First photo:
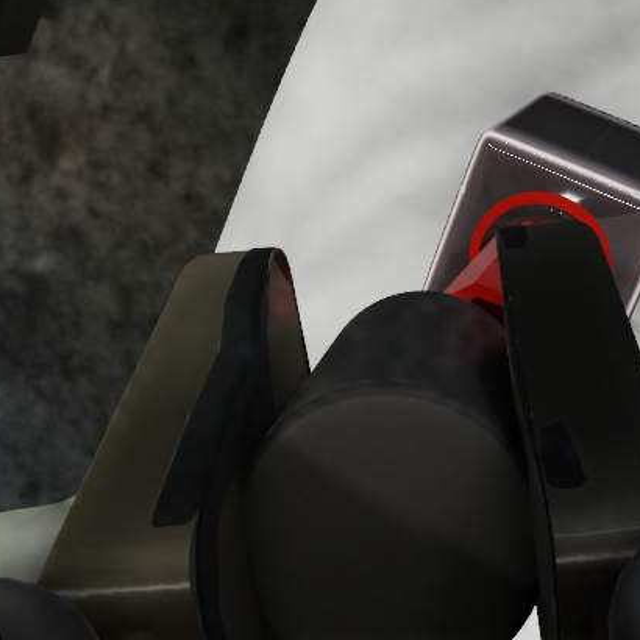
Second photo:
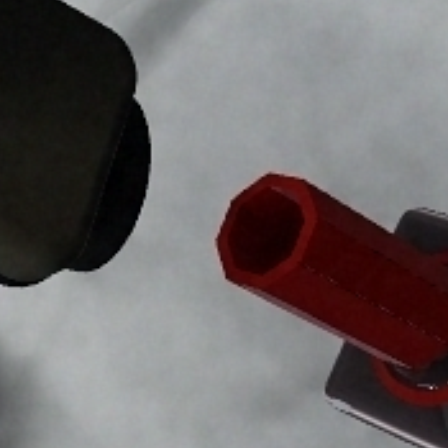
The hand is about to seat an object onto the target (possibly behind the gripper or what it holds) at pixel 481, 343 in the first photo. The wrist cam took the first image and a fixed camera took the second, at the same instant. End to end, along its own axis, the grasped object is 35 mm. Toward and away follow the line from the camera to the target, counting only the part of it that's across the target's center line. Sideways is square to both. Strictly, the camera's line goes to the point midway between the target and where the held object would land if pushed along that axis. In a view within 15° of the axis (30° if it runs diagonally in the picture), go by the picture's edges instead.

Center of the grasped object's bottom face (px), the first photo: [424, 392]
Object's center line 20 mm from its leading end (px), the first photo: [407, 461]
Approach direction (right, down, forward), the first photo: [0.23, -0.26, 0.94]
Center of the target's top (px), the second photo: [265, 229]
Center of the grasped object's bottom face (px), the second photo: [99, 180]
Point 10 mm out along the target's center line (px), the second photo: [200, 194]
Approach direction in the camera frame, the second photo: [0.71, 0.34, 0.62]
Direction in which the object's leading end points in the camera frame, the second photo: [0.85, 0.17, 0.49]
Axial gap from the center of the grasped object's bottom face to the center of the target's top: 23 mm
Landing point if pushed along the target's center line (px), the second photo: [257, 264]
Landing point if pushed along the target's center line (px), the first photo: [483, 309]

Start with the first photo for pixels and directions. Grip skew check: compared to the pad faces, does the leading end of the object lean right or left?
Right

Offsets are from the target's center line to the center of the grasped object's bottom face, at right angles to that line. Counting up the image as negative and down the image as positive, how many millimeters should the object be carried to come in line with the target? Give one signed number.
+4 mm

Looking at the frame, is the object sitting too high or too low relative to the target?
Too high

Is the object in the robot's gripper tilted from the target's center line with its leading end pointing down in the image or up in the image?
Down

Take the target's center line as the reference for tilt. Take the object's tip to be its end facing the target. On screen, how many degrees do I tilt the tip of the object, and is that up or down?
9°, up

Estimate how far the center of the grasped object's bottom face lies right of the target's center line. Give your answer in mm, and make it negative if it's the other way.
0
